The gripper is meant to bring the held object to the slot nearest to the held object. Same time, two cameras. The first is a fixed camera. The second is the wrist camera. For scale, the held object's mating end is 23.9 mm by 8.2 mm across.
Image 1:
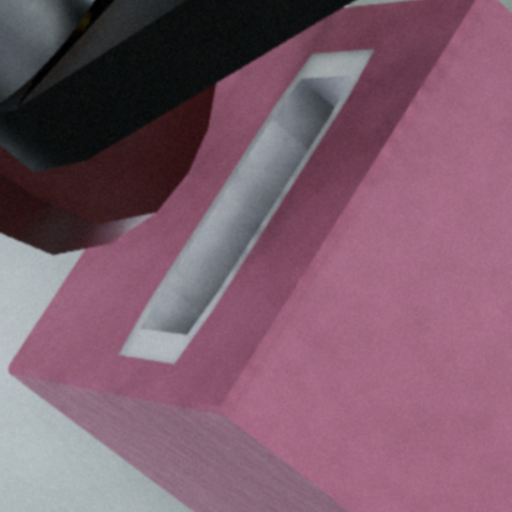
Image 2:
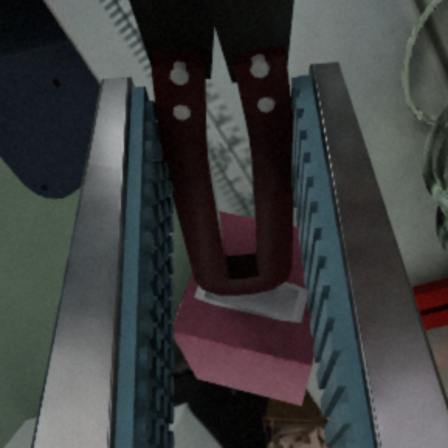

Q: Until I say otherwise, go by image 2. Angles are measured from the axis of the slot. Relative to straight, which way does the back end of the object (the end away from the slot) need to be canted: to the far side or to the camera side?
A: Camera side
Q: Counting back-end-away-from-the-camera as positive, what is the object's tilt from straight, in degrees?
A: 8 degrees
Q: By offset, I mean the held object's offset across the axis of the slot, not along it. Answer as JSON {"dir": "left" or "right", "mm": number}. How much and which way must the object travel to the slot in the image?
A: {"dir": "right", "mm": 2}
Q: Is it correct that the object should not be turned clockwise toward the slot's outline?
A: No
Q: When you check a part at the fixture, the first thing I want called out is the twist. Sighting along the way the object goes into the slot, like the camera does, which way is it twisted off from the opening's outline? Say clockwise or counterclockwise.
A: counterclockwise
